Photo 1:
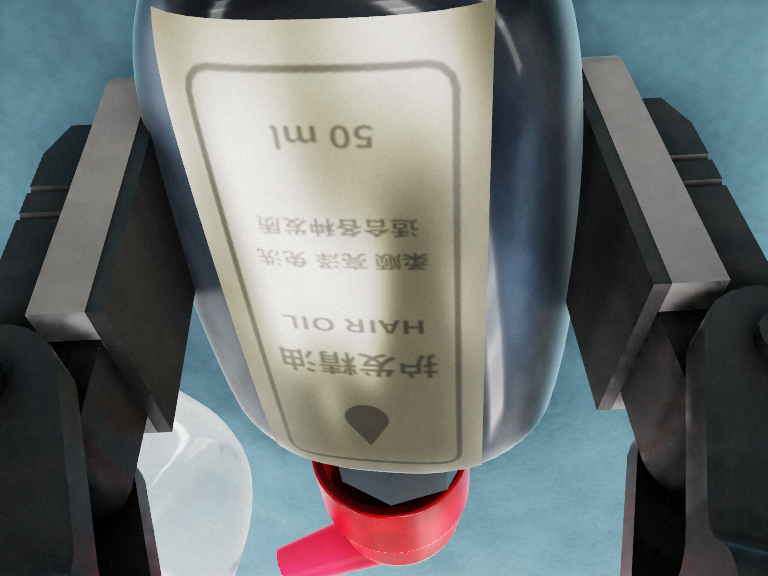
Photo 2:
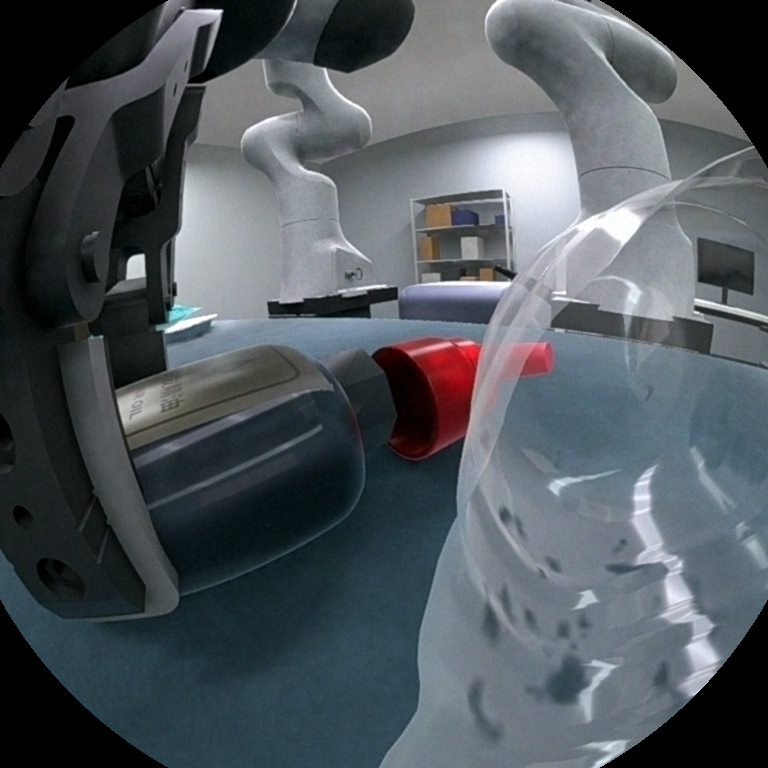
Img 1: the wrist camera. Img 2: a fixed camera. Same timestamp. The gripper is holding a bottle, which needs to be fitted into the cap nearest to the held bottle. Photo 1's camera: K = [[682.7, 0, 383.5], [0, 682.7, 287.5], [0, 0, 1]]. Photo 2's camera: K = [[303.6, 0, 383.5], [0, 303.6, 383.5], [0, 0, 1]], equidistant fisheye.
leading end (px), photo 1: (400, 440)
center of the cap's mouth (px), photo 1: (389, 442)
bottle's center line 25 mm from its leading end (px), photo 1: (390, 351)
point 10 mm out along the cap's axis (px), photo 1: (384, 414)
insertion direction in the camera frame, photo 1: [0.09, 0.68, 0.72]
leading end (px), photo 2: (364, 395)
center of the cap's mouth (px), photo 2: (396, 405)
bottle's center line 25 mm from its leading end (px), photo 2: (271, 430)
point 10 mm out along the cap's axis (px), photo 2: (364, 416)
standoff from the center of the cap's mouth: 7.7 mm
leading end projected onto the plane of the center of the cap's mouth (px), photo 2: (388, 387)
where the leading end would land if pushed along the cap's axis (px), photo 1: (403, 461)
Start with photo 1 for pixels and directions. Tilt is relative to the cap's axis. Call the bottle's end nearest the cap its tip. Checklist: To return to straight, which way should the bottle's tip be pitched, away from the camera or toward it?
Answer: The tip should be pitched 3° away from the camera.
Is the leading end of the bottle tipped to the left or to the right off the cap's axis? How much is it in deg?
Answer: left, 1°
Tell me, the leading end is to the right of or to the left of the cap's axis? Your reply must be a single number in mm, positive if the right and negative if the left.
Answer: +2.1
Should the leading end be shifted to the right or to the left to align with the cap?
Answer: left
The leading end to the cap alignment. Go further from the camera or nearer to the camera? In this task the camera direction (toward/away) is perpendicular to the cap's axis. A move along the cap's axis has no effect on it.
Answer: further
